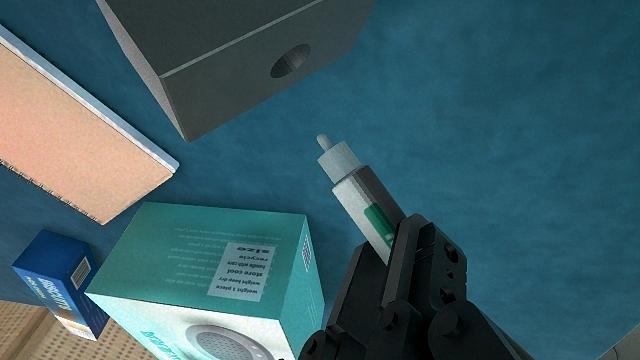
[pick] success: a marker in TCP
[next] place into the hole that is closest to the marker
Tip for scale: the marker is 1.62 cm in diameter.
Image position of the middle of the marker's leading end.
(318, 134)
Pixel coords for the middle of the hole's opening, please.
(290, 61)
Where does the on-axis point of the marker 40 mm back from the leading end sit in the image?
(383, 223)
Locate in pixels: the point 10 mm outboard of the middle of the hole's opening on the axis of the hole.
(307, 84)
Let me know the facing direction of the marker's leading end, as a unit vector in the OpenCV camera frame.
[-0.58, -0.81, 0.07]
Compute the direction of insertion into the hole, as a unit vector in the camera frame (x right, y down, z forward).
[-0.58, -0.81, 0.06]
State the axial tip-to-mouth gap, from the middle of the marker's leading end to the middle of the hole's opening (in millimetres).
25.2 mm
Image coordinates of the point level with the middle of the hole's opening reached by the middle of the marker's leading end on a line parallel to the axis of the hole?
(279, 80)
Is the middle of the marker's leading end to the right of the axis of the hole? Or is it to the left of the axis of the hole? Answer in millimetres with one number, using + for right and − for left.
-7.2
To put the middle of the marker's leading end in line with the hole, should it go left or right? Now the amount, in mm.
right, 7.2 mm
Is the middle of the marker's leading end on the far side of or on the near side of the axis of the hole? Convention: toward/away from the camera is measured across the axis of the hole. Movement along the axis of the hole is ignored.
far side
